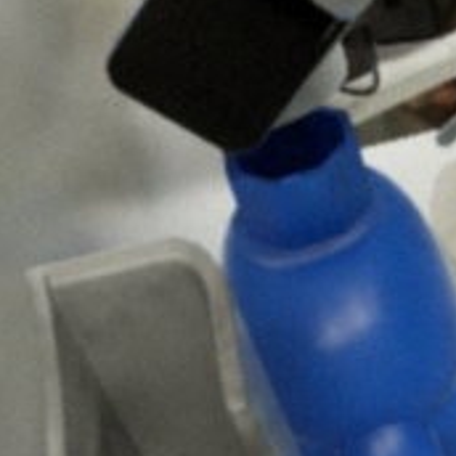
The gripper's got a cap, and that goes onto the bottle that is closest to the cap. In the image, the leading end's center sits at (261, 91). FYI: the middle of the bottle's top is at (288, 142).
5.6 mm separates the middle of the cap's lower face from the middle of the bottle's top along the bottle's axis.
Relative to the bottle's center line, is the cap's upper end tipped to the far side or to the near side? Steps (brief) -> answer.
If it were straight, the cap would be seen about 61° from end-on
It's seen about 64° from end-on
Its upper end leans 64 - 61 = 3° to the far side, so its leading end points to the near side
Final answer: Far side
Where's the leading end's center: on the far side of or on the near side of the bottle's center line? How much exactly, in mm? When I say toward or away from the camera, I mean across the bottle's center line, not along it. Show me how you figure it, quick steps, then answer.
Leading end at (261, 91), bottle at (288, 142)
Gap along the axis ≈ 5.6 mm
Pushed straight on, it lands at (271, 124)
Its miss has a component of 22.5 px to the far side
Scale that way ≈ 3.73 px/mm
Offset = 22.5 / 3.73 = 6.0 mm
Final answer: Far side, 6.0 mm
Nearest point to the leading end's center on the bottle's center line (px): (278, 109)
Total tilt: 3 deg
